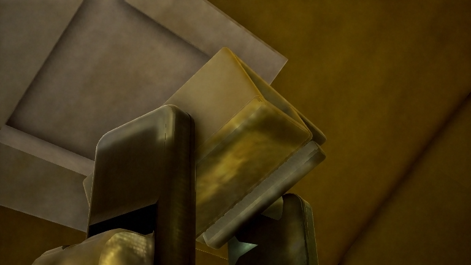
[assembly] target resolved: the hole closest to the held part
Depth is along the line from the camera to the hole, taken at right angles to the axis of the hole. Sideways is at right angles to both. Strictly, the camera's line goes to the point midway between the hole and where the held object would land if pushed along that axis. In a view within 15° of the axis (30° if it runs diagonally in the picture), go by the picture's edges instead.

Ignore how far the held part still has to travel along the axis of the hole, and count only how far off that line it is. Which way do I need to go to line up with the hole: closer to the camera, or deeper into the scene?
Closer to the camera.

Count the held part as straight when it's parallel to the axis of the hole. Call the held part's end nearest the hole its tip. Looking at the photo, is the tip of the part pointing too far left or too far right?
It's pointing too far right.

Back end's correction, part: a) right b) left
a

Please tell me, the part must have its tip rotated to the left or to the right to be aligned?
To the left.

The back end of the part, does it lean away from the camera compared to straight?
Yes

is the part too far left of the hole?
no

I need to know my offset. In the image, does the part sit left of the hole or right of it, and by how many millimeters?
Right of it, 10 mm

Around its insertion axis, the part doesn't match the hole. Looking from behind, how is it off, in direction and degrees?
Clockwise by 7°

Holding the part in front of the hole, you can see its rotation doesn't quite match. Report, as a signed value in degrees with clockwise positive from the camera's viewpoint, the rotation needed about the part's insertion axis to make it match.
-7 degrees

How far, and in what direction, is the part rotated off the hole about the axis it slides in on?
7 degrees clockwise
